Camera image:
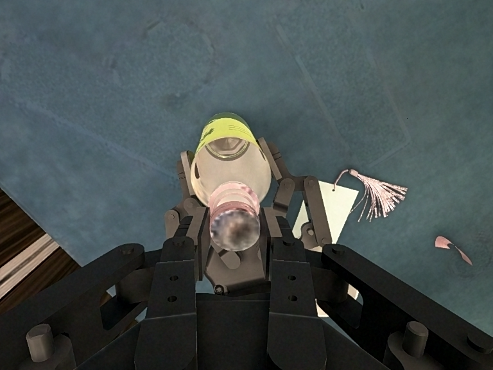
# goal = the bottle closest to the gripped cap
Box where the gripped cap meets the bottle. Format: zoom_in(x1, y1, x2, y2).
zoom_in(180, 160, 280, 260)
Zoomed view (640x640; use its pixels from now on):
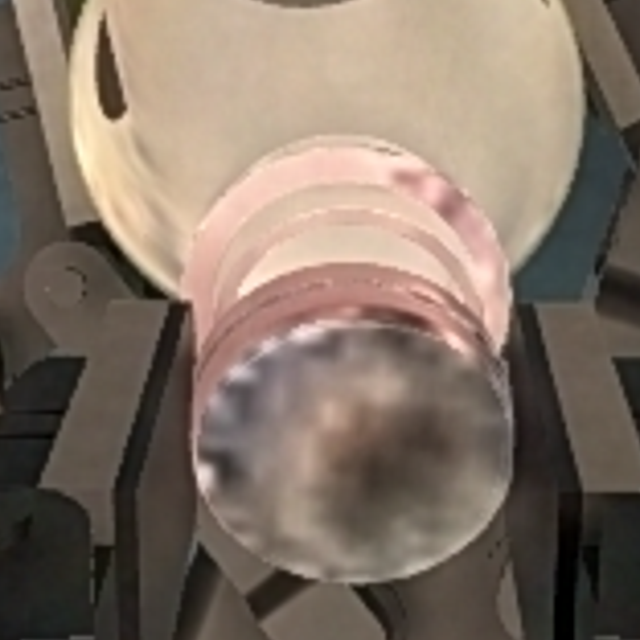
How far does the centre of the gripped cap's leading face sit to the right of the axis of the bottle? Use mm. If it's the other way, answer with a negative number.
0.3
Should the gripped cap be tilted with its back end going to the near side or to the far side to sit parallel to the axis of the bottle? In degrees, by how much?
near side, 5°
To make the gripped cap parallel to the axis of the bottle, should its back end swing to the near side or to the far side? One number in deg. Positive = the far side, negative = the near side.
-5
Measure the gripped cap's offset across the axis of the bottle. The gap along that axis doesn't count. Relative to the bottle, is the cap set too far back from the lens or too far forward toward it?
Too far back from the lens, 3.9 mm.
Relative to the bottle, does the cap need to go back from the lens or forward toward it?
Forward toward the lens, 3.9 mm.
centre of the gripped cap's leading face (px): [350, 402]
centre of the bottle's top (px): [349, 336]
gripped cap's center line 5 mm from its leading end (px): [349, 433]
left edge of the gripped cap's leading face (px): [189, 398]
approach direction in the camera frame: [-0.02, -0.33, 0.94]
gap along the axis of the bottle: 5.5 mm
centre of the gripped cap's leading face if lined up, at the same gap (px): [348, 363]
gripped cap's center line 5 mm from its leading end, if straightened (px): [349, 429]
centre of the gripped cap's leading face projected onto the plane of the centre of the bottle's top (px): [351, 375]
